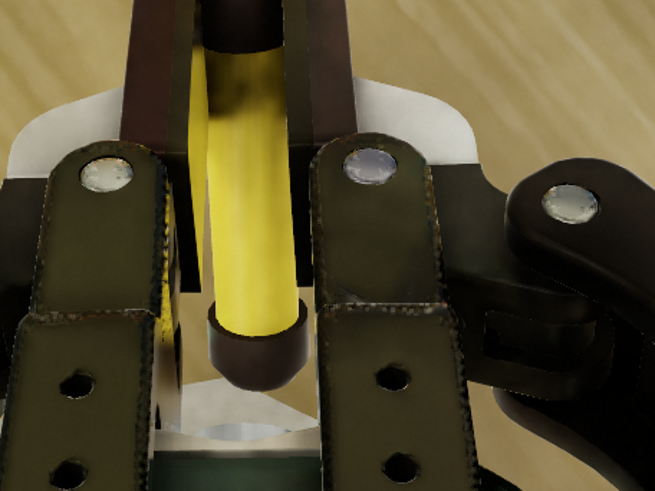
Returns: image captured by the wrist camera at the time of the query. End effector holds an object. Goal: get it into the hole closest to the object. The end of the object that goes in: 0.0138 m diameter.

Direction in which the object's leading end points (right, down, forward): [0.06, 0.92, 0.38]
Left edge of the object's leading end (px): (216, 371)

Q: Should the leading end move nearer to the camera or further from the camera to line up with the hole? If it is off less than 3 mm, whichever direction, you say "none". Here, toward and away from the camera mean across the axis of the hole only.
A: none

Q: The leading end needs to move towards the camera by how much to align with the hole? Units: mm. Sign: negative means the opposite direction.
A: 2.1
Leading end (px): (260, 370)
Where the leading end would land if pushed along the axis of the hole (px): (259, 436)

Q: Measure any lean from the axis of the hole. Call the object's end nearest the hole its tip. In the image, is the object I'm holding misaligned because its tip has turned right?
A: Yes
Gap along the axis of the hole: 9.3 mm

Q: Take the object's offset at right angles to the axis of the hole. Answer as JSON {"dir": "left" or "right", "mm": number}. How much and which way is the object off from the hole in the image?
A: {"dir": "right", "mm": 1.6}
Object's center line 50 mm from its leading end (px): (244, 31)
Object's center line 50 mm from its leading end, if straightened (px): (266, 5)
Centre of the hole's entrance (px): (247, 441)
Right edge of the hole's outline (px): (303, 443)
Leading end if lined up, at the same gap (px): (248, 374)

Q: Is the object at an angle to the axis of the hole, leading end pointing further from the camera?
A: Yes

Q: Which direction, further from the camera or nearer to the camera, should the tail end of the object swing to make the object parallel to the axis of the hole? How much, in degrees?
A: Further, 17°
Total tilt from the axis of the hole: 17°
